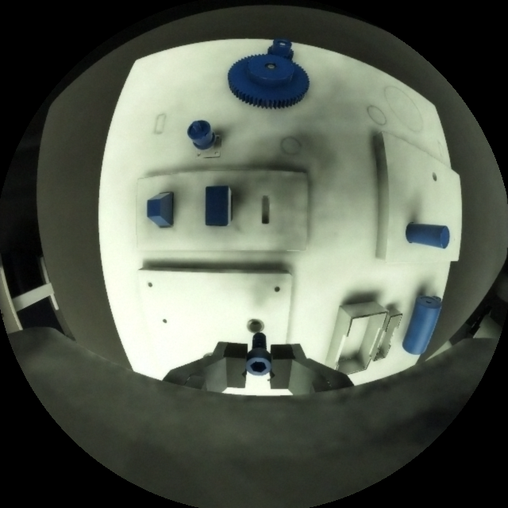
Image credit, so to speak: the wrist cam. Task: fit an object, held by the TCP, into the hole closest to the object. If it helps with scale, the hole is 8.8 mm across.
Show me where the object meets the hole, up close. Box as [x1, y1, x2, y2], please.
[200, 280, 300, 380]
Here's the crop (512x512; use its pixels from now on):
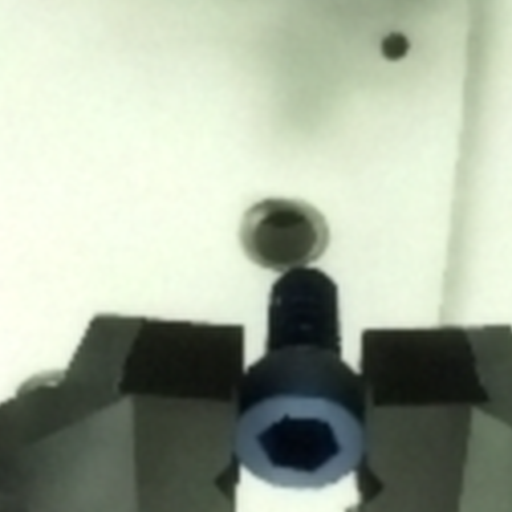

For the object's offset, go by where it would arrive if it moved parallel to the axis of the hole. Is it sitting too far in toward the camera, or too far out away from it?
Too far in toward the camera

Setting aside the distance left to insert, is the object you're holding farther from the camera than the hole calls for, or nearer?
Nearer

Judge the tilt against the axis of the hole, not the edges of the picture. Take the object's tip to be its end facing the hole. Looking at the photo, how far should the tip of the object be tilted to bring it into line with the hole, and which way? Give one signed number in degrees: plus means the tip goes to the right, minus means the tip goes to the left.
-3.9°

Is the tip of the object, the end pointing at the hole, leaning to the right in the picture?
Yes

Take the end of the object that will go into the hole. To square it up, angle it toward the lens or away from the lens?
Toward the lens

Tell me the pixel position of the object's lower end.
[304, 293]

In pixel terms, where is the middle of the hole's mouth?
[284, 237]

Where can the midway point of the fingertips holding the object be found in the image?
[301, 378]

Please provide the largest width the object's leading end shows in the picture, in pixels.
69 px

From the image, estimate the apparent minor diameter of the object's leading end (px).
56 px

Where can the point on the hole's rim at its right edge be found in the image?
[316, 235]

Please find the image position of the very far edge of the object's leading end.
[306, 322]

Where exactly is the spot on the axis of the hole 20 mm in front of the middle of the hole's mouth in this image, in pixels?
[290, 325]

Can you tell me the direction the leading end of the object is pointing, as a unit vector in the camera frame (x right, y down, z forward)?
[0.05, -0.08, 1.00]

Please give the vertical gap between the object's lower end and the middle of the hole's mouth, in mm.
19 mm

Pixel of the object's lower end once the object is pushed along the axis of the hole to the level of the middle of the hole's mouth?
[296, 211]
